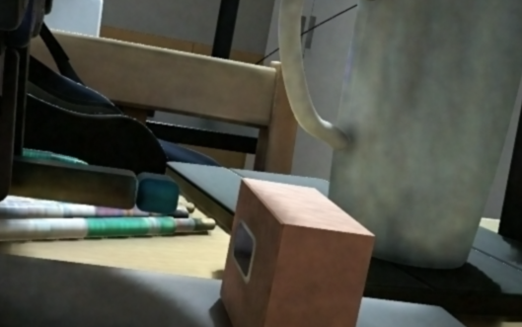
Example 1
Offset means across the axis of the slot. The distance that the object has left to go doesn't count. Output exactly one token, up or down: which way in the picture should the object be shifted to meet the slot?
down
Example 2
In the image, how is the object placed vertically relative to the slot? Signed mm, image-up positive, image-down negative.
+11.9 mm
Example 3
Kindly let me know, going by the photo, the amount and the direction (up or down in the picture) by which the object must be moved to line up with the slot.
Down, 11.9 mm
